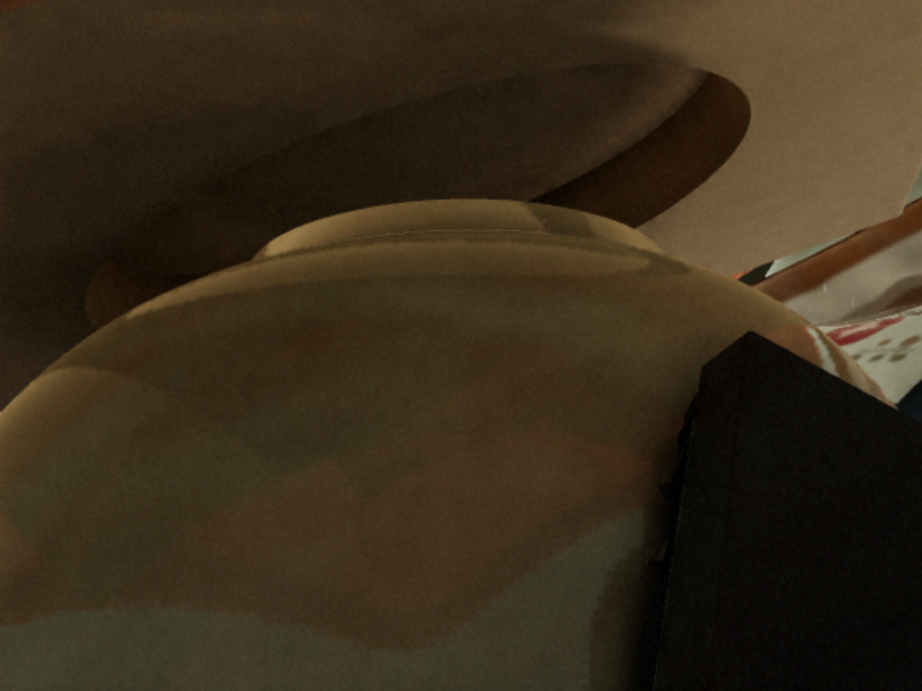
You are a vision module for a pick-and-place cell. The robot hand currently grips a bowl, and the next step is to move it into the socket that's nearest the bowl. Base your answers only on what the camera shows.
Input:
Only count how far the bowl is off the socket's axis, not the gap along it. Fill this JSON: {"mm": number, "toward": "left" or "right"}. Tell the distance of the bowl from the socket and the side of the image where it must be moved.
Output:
{"mm": 1, "toward": "left"}
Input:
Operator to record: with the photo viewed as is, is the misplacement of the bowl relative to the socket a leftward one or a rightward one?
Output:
Rightward
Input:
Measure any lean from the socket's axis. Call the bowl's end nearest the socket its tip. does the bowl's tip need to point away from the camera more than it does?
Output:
no
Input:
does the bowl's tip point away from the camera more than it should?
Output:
yes
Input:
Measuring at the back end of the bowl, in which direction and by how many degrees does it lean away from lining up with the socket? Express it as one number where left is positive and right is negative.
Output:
+16°
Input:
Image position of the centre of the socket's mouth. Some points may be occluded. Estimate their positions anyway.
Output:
(439, 221)
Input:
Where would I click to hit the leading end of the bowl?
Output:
(462, 274)
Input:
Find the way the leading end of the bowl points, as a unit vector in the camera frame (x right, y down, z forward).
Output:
[-0.09, -0.90, 0.44]
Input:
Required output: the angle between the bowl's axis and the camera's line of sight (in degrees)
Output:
70
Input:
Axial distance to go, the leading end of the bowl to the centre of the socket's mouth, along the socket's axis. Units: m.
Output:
0.007 m
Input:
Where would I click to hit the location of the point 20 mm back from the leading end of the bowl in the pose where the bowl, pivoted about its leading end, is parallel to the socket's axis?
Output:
(516, 442)
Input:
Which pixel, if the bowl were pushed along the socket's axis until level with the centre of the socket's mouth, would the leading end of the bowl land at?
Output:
(444, 218)
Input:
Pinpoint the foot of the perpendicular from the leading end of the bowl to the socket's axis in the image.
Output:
(457, 277)
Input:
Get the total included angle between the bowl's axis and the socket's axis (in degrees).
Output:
17
